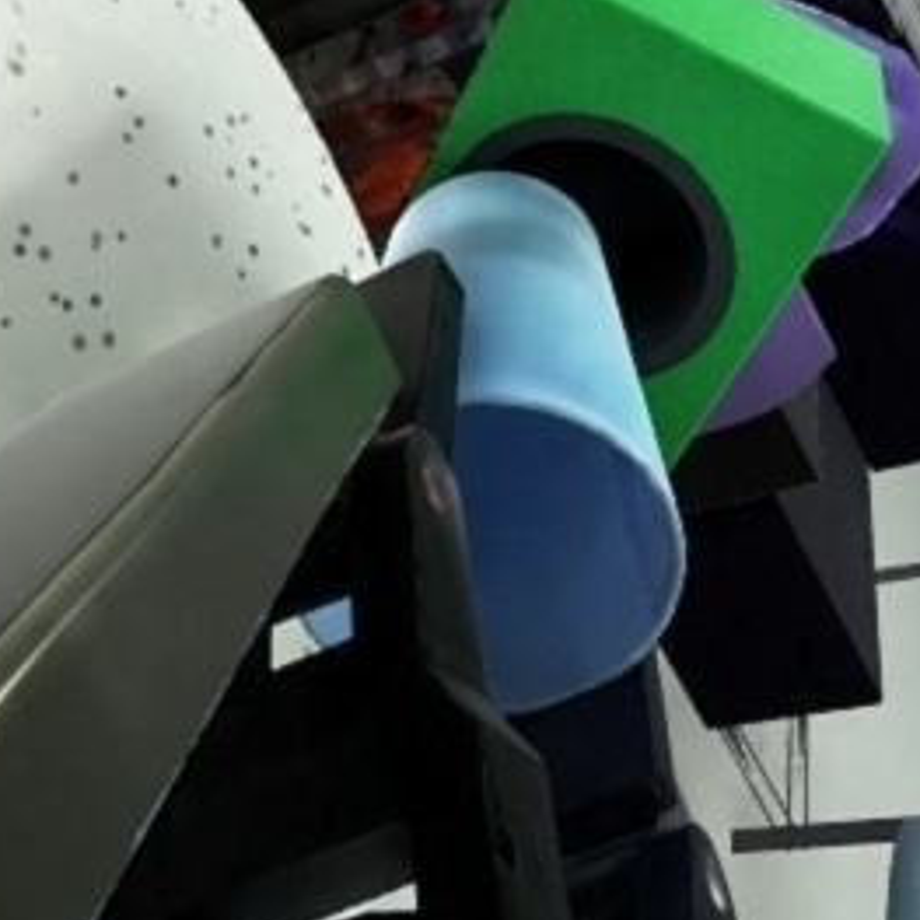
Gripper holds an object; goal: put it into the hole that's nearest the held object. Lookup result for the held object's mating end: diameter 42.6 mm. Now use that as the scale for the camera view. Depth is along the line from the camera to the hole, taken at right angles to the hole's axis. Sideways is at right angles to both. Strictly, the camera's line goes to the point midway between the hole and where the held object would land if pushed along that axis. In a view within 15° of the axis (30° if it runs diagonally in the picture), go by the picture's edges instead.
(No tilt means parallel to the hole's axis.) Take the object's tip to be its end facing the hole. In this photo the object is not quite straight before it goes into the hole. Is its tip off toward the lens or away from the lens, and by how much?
Away from the lens, 6°

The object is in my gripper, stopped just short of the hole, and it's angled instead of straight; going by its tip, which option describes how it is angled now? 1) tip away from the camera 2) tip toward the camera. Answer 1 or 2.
1

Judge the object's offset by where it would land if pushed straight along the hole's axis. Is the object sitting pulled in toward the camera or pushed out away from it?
Pushed out away from the camera, 7 mm.

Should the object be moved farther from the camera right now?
No

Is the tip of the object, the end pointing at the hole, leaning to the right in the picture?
No

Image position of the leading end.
(494, 265)

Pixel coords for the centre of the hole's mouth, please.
(581, 252)

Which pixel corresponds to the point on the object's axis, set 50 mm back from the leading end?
(486, 469)

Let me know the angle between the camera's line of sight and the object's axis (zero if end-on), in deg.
32°

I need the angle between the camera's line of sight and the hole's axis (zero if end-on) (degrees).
33°

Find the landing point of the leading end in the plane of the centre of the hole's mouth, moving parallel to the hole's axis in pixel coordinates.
(502, 250)
